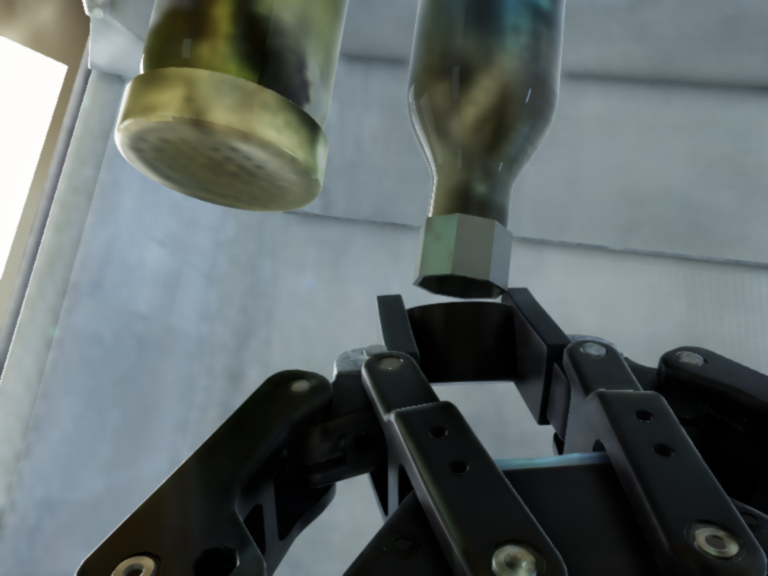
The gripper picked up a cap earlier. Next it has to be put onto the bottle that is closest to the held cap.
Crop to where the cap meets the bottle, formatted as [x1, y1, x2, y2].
[370, 200, 570, 400]
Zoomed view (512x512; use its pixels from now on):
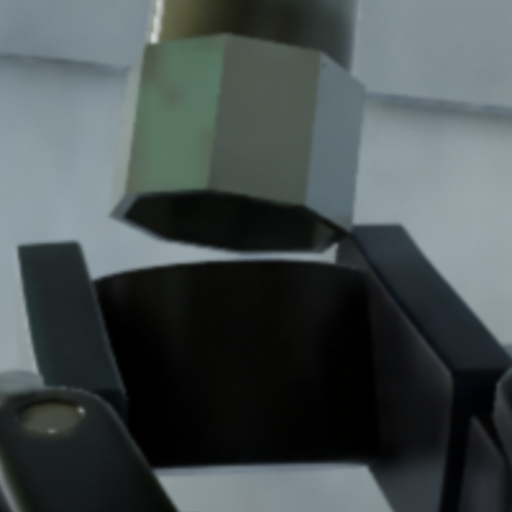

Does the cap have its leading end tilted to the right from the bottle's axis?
no

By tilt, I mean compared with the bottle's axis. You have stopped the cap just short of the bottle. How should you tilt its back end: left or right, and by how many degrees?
Left, 9°

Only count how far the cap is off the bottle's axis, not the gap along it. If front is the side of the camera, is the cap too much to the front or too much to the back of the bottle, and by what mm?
Too much to the back, 3.5 mm.

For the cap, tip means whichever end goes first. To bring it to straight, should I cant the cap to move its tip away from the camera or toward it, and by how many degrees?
Tip away from the camera, 4°

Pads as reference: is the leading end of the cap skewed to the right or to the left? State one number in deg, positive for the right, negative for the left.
1

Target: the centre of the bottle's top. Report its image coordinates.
(227, 225)

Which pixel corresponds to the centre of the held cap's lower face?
(221, 281)

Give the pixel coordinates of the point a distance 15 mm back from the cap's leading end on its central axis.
(230, 423)

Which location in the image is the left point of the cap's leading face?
(76, 288)

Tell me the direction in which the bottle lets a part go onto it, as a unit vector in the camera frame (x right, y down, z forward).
[0.13, -0.96, 0.23]

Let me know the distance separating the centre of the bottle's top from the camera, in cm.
16.4 cm

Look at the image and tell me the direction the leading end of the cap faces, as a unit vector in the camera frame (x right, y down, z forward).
[-0.04, -0.98, 0.18]

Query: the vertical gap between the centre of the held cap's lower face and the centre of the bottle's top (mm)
5.3

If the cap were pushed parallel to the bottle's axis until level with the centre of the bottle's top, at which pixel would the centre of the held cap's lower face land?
(227, 233)

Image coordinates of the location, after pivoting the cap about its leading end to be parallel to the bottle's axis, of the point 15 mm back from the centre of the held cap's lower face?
(206, 421)
